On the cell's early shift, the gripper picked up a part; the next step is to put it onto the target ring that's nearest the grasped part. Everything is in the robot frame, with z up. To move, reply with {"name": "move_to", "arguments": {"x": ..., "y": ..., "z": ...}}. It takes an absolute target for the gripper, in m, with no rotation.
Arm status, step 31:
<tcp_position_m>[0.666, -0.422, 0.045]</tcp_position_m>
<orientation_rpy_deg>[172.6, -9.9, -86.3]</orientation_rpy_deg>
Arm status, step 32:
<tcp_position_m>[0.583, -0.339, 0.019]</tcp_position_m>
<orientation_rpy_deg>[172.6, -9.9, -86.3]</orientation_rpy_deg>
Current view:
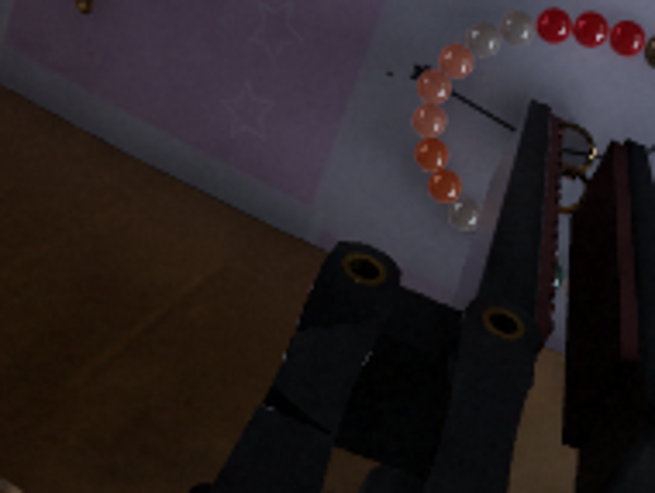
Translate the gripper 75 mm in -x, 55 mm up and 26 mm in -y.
{"name": "move_to", "arguments": {"x": 0.508, "y": -0.365, "z": 0.074}}
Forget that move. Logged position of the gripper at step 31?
[0.666, -0.422, 0.045]
